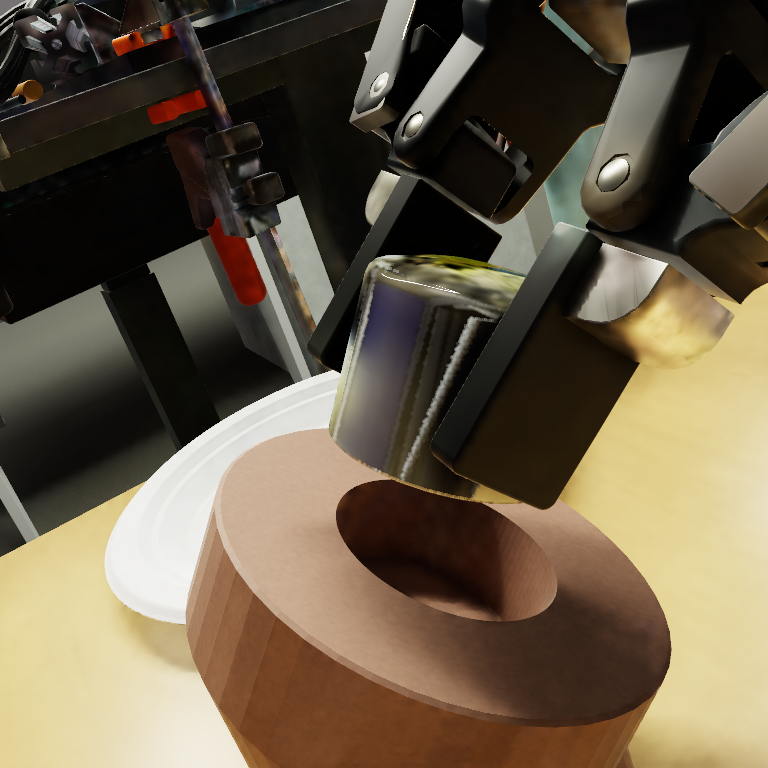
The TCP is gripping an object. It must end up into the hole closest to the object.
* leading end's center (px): (439, 454)
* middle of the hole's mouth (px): (447, 542)
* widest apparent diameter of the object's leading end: 231 px
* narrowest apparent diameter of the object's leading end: 73 px
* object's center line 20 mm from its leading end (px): (469, 342)
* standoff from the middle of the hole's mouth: 20.8 mm
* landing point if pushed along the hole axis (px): (401, 554)
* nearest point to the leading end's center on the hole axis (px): (485, 448)
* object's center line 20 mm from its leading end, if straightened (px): (479, 348)

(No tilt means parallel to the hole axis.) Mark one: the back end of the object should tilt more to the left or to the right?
right

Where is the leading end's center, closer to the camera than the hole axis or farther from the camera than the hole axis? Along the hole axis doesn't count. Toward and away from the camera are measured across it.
closer

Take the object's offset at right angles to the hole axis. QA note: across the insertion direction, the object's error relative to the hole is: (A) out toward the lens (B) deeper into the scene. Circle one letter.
A

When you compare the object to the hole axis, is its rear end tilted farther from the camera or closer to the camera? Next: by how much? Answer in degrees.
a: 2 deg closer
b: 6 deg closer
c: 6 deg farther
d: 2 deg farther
c
